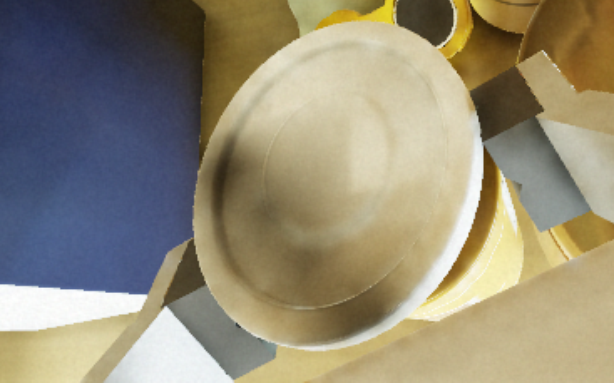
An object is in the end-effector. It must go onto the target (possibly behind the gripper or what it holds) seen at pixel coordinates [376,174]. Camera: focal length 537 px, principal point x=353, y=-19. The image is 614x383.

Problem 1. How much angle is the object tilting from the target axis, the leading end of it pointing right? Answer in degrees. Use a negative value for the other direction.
11.1

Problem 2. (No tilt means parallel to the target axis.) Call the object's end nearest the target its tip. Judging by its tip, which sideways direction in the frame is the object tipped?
Right

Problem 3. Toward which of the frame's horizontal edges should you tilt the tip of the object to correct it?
Toward the top edge

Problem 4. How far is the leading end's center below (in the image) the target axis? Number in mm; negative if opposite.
4

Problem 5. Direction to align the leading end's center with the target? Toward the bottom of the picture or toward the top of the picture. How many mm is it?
Up, 4 mm

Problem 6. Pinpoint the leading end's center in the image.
x=333, y=165

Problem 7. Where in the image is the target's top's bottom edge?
x=380, y=316

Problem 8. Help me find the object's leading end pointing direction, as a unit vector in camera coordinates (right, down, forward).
[0.47, 0.58, 0.67]

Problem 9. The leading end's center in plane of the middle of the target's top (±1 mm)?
No

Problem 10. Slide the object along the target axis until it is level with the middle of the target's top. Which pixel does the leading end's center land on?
x=374, y=196
